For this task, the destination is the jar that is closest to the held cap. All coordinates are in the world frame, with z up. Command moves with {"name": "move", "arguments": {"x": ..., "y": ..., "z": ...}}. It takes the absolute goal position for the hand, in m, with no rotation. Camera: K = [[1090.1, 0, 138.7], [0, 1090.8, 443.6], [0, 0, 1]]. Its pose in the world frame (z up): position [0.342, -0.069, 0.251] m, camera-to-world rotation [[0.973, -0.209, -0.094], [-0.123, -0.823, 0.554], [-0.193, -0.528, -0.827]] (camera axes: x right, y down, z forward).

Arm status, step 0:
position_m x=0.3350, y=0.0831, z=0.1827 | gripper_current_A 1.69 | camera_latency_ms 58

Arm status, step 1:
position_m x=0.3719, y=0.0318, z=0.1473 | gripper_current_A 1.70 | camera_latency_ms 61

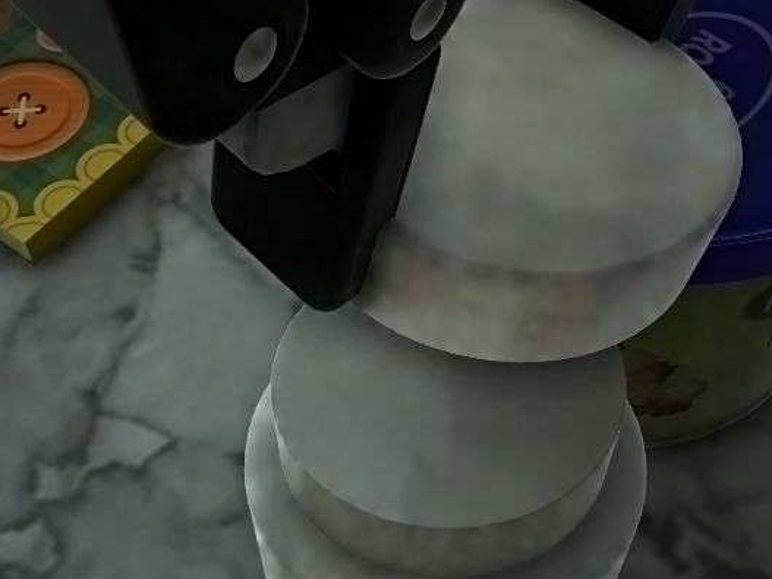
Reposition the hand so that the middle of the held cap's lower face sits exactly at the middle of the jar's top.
{"name": "move", "arguments": {"x": 0.3611, "y": 0.0144, "z": 0.1398}}
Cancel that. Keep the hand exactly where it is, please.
{"name": "move", "arguments": {"x": 0.3719, "y": 0.0318, "z": 0.1473}}
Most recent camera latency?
61 ms
